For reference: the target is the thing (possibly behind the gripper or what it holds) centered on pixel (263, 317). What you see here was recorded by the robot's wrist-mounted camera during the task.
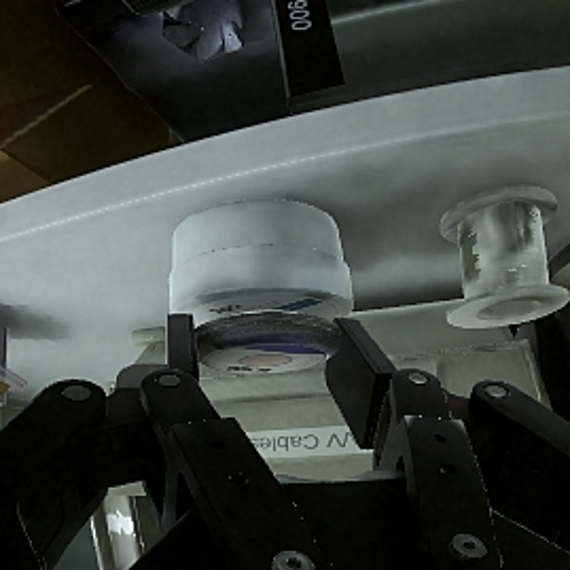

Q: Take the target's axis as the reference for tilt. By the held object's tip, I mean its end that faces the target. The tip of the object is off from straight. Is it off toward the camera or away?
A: away

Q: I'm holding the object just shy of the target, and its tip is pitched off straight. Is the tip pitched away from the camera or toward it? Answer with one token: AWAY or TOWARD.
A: AWAY

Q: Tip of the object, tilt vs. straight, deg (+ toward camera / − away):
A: -2°

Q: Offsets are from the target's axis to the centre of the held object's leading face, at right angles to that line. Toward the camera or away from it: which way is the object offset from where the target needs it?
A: Toward

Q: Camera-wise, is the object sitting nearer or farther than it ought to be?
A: nearer
